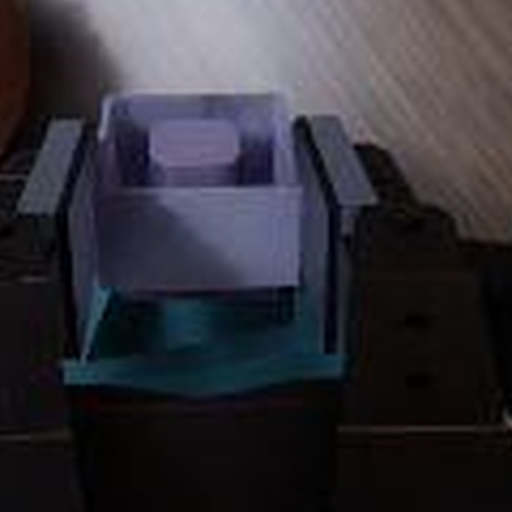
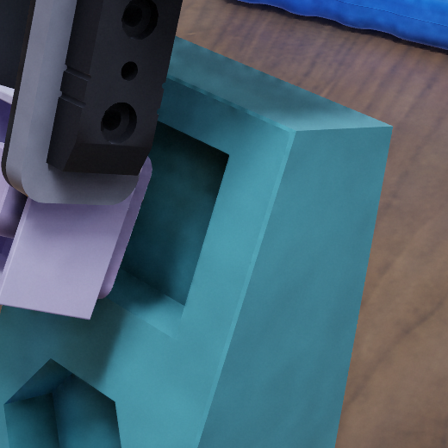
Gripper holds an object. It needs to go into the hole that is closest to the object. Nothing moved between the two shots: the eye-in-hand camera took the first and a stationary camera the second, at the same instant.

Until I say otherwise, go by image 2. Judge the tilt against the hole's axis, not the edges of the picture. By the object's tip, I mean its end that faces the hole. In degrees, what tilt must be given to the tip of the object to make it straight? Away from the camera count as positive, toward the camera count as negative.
+10°
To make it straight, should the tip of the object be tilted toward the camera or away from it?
The tip should be tilted 10° away from the camera.
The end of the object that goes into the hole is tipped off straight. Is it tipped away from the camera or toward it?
toward
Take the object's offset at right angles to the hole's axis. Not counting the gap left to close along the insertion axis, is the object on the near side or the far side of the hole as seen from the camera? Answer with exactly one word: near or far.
far
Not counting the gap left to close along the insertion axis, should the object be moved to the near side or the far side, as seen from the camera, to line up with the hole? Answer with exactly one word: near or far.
near
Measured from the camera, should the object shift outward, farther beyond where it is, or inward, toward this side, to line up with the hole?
Inward
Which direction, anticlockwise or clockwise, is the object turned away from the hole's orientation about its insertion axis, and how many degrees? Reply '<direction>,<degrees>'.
anticlockwise,5
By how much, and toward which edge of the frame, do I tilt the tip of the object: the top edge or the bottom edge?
16° toward the top edge
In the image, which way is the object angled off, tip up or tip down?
Tip down
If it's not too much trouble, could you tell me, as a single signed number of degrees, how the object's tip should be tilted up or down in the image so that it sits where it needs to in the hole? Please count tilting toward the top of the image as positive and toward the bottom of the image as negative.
+16°
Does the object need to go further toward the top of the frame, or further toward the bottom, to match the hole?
Further toward the bottom
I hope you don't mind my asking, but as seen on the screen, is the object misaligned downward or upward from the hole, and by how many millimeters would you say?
Upward, 0.6 mm
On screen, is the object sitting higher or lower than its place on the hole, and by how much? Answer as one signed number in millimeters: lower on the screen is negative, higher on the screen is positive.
+0.6 mm
